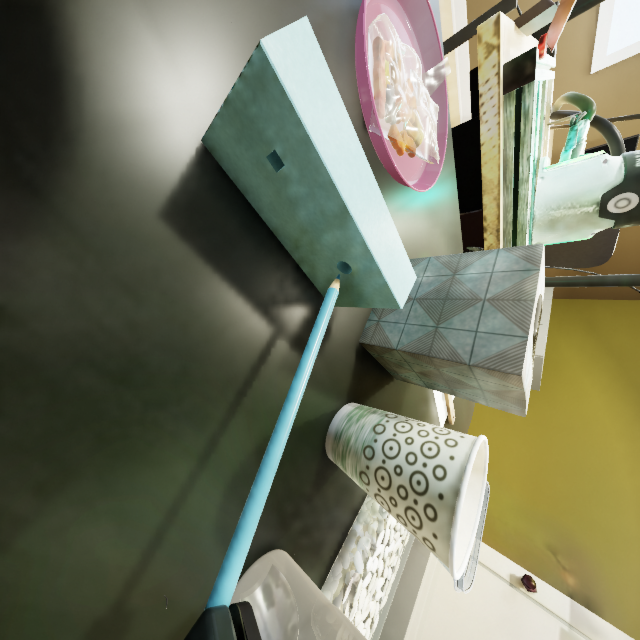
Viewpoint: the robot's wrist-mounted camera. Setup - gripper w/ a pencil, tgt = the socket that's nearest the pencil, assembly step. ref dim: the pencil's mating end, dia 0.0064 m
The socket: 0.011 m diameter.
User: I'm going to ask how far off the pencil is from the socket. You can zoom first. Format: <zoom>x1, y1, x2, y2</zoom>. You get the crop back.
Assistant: <zoom>280, 230, 380, 330</zoom>
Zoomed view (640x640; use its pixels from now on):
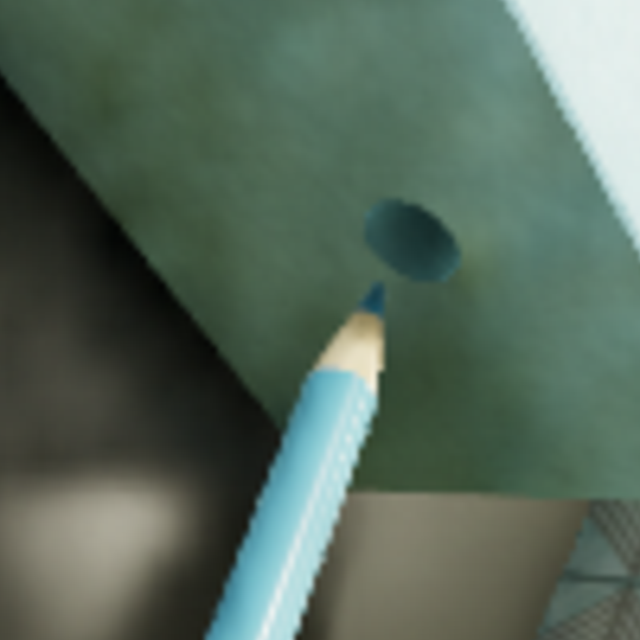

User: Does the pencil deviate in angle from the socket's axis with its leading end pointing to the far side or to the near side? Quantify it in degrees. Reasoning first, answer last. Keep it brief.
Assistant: If it were straight, the pencil would be seen about 55° from end-on
It's seen about 48° from end-on
Its tail end leans 55 - 48 = 7° to the near side, so its leading end points to the far side
=> 7 degrees to the far side

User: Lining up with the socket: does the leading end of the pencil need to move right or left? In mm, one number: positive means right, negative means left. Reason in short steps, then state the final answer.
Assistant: Leading end at [380, 284], socket at [410, 242]
Gap along the axis ≈ 6.1 mm
Pushed straight in, it lands at [407, 242]
Its miss has a component of 2.5 px left
Scale that way ≈ 9.92 px/mm
Offset = 2.5 / 9.92 = 0.3 mm
=> 0.3

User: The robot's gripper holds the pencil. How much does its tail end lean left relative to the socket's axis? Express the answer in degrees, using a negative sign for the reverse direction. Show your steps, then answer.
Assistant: Leading end at [380, 284]
30 mm back along its center line: [292, 524]
If it were straight, that would be at [229, 514]
The difference has a component of 56.7 px right
At about 11.07 px/mm, that's 56.7 / 11.07 = 5.1 mm
Its tail end leans asin(5.1 / 30) = 10° that way, so its leading end points left
=> -10
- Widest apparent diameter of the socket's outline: 109 px
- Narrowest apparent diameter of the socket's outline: 67 px
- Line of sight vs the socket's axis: 53 degrees
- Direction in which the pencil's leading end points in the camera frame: [0.30, -0.81, 0.50]
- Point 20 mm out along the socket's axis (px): [316, 386]
